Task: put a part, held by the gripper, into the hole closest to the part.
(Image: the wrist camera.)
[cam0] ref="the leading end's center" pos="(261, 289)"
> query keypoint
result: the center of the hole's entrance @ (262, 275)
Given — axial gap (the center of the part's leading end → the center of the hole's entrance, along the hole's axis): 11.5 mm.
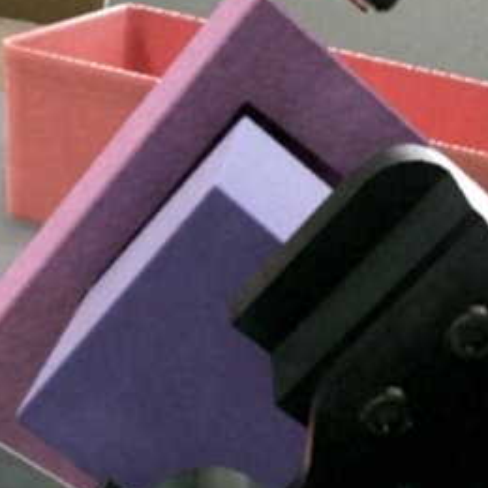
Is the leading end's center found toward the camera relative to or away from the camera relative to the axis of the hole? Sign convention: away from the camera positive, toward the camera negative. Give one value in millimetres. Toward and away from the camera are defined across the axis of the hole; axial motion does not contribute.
-2
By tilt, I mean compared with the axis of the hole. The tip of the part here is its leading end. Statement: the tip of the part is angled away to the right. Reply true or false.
true
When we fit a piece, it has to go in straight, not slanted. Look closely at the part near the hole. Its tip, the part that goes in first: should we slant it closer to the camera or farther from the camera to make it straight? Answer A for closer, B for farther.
A
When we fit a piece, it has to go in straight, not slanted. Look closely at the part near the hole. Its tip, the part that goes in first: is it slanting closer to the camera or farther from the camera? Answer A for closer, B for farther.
B
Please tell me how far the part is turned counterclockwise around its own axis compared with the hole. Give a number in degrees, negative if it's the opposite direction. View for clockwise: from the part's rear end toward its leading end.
0
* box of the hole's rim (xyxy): [77, 93, 437, 428]
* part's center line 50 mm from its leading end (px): (239, 383)
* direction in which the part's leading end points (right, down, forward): [0.06, -0.38, 0.92]
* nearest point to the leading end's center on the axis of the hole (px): (271, 295)
